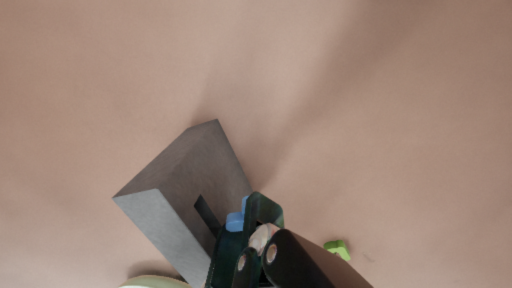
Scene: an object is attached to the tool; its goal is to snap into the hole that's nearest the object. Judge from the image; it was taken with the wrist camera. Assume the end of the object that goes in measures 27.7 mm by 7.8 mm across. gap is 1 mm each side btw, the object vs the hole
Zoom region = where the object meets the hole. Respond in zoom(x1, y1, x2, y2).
zoom(160, 170, 270, 280)
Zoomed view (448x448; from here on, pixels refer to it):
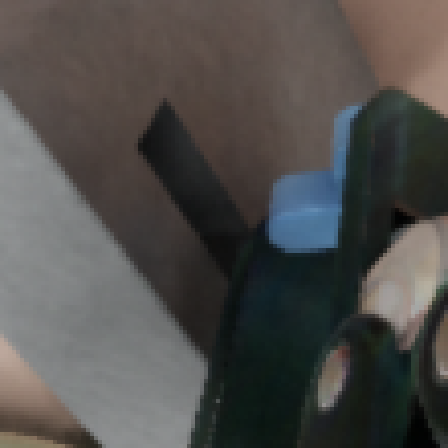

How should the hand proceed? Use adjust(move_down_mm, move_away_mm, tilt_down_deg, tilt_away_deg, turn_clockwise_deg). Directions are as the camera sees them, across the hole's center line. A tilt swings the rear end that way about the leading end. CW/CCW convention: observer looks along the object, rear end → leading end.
adjust(-4.7, -5.0, 1, -16, -1)
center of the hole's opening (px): [198, 192]
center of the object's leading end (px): [270, 215]
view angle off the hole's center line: 55°
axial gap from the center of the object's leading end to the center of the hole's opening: 9.0 mm
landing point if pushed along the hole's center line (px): [219, 222]
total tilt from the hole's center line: 16°
